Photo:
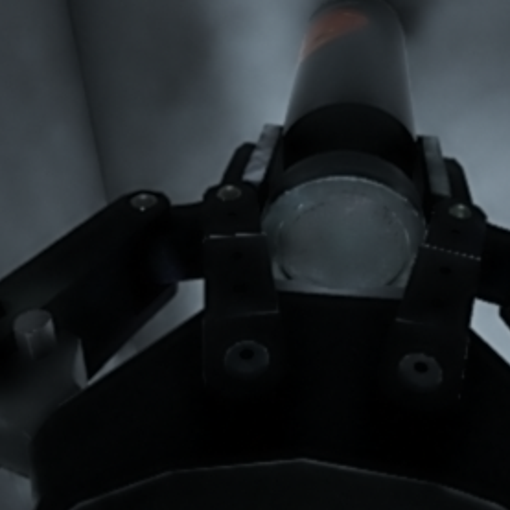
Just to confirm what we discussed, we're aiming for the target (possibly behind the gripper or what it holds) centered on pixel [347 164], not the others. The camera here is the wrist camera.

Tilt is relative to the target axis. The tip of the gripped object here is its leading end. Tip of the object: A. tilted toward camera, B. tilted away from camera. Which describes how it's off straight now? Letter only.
B
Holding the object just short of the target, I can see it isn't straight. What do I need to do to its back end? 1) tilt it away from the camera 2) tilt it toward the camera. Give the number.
1
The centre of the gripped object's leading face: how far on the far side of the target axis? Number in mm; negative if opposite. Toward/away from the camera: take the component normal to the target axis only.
2.1
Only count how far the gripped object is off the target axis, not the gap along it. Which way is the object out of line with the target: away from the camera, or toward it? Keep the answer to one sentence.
It is out of line away from the camera.
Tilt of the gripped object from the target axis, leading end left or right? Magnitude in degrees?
0°
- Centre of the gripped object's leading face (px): (343, 219)
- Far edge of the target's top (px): (345, 220)
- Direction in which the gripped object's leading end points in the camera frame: [0.01, -0.52, 0.85]
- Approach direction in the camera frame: [0.01, -0.58, 0.82]
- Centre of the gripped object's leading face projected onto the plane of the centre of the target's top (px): (345, 170)
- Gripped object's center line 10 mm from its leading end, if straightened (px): (342, 245)
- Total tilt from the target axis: 4°
